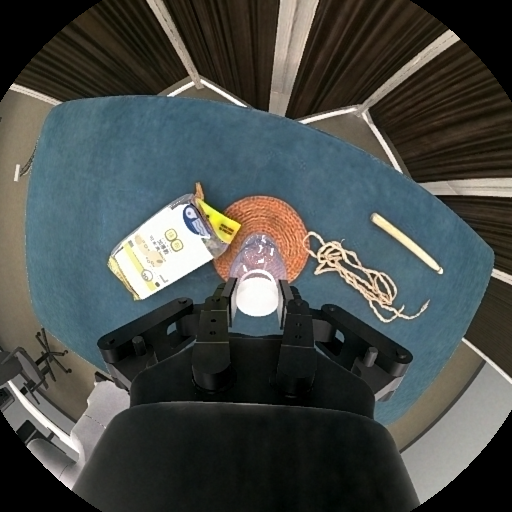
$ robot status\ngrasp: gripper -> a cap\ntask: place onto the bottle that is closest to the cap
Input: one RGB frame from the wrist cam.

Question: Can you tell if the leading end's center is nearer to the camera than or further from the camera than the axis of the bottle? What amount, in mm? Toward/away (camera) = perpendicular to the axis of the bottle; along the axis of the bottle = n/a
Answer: 0 mm

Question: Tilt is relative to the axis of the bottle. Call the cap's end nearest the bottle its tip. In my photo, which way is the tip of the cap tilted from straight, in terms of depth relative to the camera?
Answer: Toward the camera

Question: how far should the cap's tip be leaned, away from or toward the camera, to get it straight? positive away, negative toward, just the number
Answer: +21°

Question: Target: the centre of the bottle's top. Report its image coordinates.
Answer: (257, 287)

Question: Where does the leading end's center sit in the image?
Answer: (257, 293)

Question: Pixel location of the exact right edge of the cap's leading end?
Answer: (278, 293)

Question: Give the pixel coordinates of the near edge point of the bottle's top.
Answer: (258, 269)

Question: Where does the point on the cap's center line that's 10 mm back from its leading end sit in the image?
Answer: (257, 302)

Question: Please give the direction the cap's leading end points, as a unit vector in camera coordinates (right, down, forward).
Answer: [0.04, -0.56, 0.83]

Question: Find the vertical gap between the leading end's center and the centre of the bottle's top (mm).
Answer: 12

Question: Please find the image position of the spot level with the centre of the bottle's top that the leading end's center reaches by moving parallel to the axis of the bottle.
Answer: (257, 287)
